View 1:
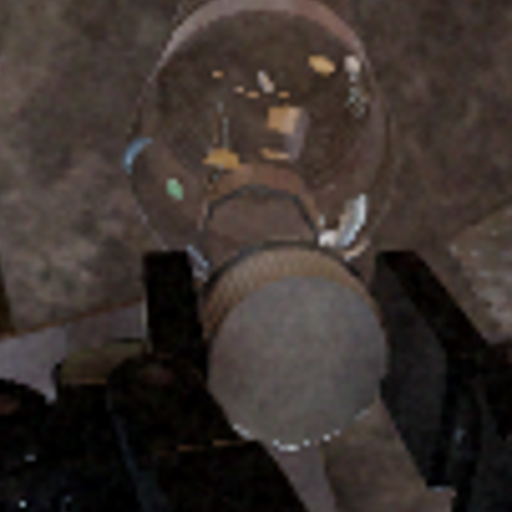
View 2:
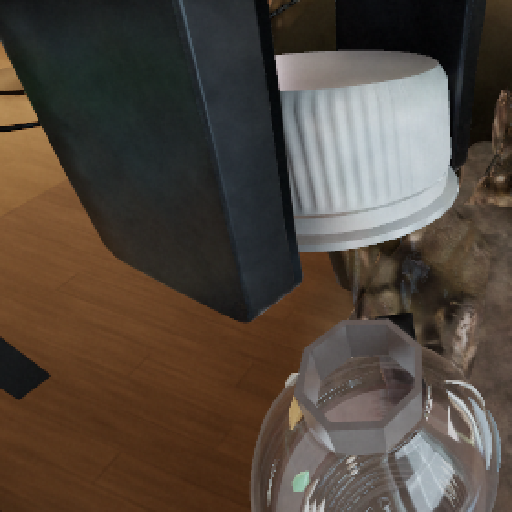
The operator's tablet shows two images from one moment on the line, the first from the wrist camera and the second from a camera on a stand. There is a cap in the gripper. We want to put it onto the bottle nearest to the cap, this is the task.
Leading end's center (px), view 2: [343, 193]
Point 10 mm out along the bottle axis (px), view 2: [355, 339]

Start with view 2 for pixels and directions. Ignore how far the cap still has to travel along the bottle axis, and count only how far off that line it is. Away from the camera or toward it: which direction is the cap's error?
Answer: Away from the camera.

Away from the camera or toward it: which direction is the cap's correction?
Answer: Toward the camera.

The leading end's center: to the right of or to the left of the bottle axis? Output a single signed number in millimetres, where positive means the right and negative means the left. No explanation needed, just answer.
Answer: 2.2

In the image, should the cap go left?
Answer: Yes

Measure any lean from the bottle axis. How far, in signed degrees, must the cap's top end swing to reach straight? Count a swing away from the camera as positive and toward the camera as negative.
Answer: -14°
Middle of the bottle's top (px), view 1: [258, 241]
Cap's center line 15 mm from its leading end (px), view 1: [299, 362]
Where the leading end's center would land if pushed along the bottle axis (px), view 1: [282, 234]
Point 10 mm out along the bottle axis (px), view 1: [257, 263]
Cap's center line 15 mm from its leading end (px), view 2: [322, 71]
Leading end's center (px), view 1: [282, 329]
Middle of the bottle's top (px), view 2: [361, 369]
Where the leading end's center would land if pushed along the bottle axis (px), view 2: [368, 346]

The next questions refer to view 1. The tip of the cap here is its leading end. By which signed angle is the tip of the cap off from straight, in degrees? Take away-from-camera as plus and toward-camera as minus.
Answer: +10°

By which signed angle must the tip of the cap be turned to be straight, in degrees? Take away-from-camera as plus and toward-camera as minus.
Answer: -10°
